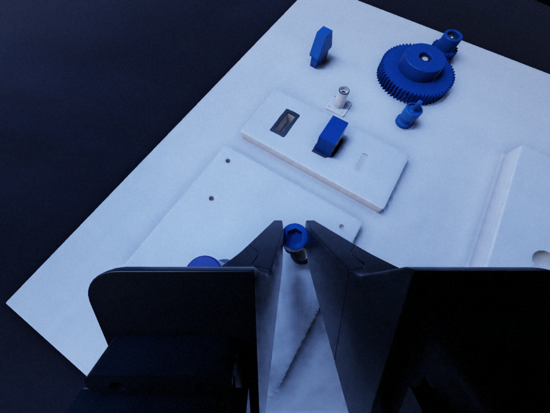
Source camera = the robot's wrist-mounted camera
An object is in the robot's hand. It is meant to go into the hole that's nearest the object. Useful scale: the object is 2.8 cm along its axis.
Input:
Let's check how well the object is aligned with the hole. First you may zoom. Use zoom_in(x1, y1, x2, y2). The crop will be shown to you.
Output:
zoom_in(240, 180, 340, 280)
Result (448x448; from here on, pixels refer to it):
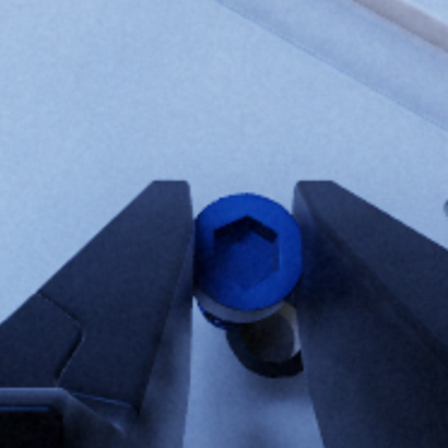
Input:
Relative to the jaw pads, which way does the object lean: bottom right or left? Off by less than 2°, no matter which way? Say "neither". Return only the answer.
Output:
neither
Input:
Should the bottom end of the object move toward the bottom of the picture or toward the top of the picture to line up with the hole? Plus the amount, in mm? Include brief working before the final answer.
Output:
Bottom at (226, 298), hole at (273, 329)
Gap along the axis ≈ 8.6 mm
Pushed straight in, it lands at (221, 308)
Its miss has a component of 20.7 px toward the top of the picture
Scale that way ≈ 7.33 px/mm
Offset = 20.7 / 7.33 = 2.8 mm
Answer: 2.8 mm down
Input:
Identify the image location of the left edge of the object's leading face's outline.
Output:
(195, 298)
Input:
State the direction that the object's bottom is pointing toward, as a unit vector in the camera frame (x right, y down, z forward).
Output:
[-0.01, 0.34, 0.94]
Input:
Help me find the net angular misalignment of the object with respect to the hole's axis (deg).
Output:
1
